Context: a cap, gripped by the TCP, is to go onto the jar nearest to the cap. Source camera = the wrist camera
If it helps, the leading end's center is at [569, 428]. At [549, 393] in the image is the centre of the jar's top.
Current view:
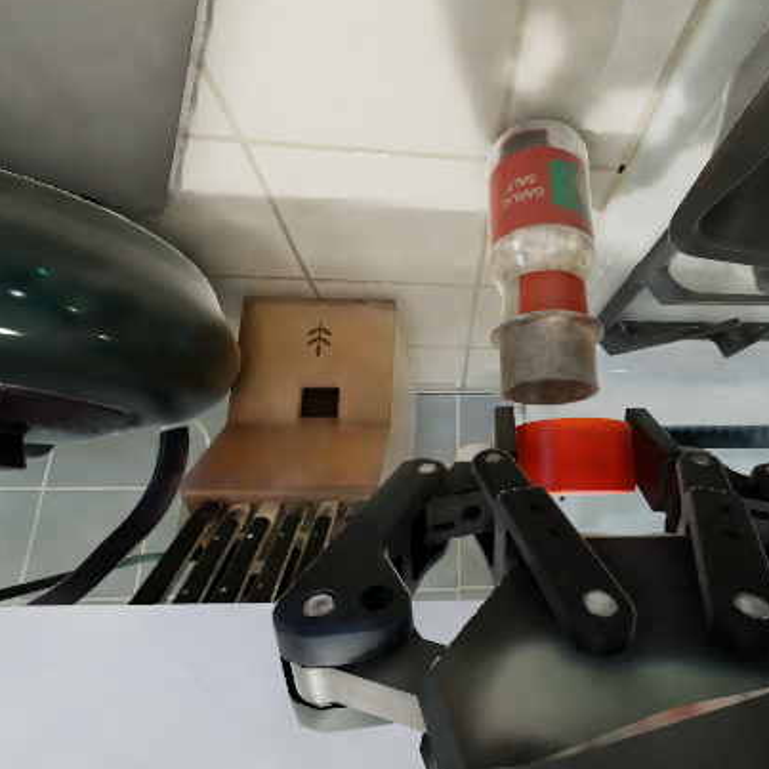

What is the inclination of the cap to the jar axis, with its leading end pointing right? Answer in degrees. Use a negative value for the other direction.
1
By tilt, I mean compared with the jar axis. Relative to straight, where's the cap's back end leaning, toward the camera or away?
It's leaning away from the camera.
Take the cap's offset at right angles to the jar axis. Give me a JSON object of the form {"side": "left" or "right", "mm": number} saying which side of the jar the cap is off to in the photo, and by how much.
{"side": "right", "mm": 6.7}
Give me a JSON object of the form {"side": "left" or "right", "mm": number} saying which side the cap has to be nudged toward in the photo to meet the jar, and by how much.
{"side": "left", "mm": 6.7}
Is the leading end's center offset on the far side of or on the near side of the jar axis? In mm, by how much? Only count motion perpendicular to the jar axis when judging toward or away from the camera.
Unclear from this view: somewhere between 8.0 mm to the near side and 4.0 mm to the far side. A closer look or another angle would help.
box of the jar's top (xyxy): [501, 377, 599, 406]
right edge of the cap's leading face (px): [629, 426]
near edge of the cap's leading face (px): [570, 417]
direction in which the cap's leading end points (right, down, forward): [-0.01, -0.97, 0.24]
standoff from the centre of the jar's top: 15.0 mm
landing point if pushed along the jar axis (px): [567, 389]
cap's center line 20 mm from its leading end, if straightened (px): [573, 483]
